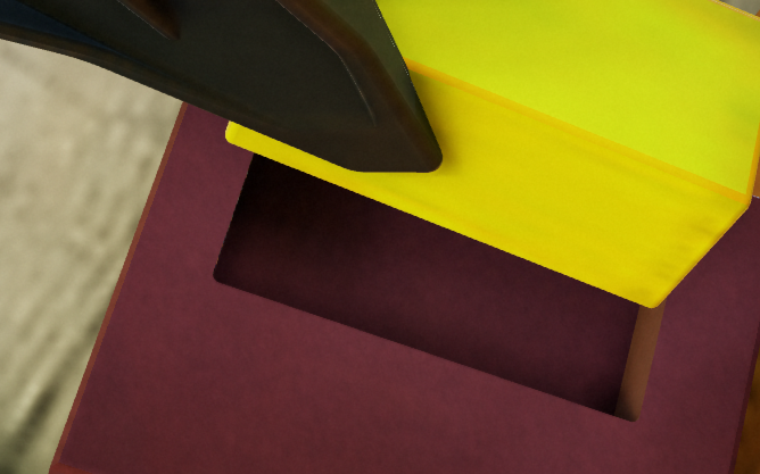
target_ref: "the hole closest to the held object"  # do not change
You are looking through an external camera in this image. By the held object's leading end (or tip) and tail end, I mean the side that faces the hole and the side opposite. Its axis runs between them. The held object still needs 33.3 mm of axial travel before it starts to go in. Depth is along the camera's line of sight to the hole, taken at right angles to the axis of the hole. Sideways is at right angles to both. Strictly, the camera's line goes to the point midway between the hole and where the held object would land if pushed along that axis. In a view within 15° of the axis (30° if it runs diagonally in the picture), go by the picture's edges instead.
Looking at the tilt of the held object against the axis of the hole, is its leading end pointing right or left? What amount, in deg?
Left, 4°
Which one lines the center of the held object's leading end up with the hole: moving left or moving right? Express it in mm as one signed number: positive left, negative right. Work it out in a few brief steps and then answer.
Leading end at [464, 142], hole at [452, 254]
Gap along the axis ≈ 33.3 mm
Pushed straight in, it lands at [407, 256]
Its miss has a component of 39.5 px left
Scale that way ≈ 6.93 px/mm
Offset = 39.5 / 6.93 = 5.7 mm
=> -5.7
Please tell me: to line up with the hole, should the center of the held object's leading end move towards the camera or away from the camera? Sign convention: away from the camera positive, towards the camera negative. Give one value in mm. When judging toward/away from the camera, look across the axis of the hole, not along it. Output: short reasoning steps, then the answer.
Leading end at [464, 142], hole at [452, 254]
Gap along the axis ≈ 33.3 mm
Pushed straight in, it lands at [407, 256]
Its miss has a component of 22.3 px towards the camera
Scale that way ≈ 5.99 px/mm
Offset = 22.3 / 5.99 = 3.7 mm
=> 3.7
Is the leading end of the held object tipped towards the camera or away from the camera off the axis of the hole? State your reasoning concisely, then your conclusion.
Leading end at [464, 142]
20 mm back along its center line: [520, 57]
If it were straight, that would be at [505, 60]
The difference has a component of 10.2 px away from the camera
At about 6.72 px/mm, that's 10.2 / 6.72 = 1.5 mm
Its tail end leans asin(1.5 / 20) = 4° that way, so its leading end points towards the camera
=> Towards
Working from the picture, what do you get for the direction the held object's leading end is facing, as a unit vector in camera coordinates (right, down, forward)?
[-0.28, 0.43, 0.86]
